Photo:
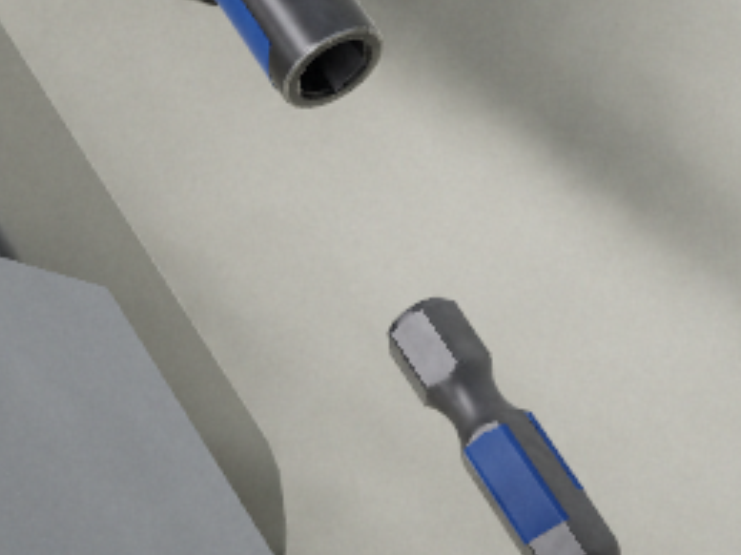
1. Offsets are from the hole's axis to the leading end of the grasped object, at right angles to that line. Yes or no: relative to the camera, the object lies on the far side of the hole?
Yes
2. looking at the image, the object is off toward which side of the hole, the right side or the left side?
the left side
